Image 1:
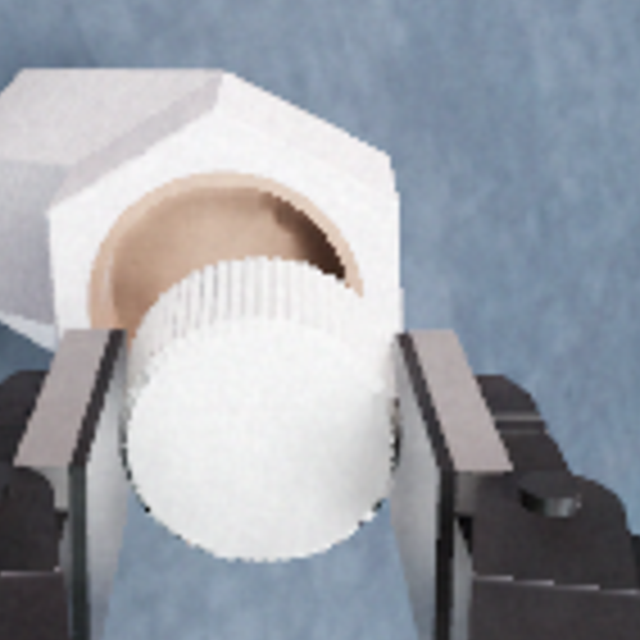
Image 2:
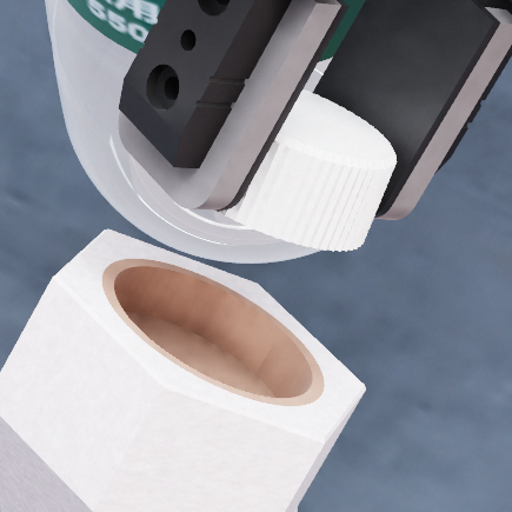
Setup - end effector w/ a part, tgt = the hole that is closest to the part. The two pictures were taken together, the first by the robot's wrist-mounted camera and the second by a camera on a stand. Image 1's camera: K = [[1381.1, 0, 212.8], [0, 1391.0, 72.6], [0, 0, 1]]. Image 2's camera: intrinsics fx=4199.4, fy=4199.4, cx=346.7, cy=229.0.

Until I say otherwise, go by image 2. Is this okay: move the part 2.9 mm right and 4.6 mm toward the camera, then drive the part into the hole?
No. That move goes the wrong way. Swing the part's rear end 6.4° right and 3.7° toward the camera, pivoting on its leading end. Move the part 2.9 mm right and 4.6 mm away from the camera. Then guide it straight in.
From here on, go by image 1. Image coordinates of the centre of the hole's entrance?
(225, 305)
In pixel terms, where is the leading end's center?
(261, 377)
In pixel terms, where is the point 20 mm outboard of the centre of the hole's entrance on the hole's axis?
(216, 369)
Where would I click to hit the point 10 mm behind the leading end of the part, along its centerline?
(260, 427)
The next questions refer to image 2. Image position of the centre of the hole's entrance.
(213, 331)
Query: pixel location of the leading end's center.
(264, 201)
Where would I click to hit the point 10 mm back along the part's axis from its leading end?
(290, 139)
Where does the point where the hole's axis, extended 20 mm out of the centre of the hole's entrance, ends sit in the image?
(276, 220)
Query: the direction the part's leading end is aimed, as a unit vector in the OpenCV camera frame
[-0.38, 0.88, 0.28]
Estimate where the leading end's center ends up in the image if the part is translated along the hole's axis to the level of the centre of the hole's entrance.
(190, 331)
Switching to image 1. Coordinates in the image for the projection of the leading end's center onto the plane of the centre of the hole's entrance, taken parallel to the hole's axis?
(266, 302)
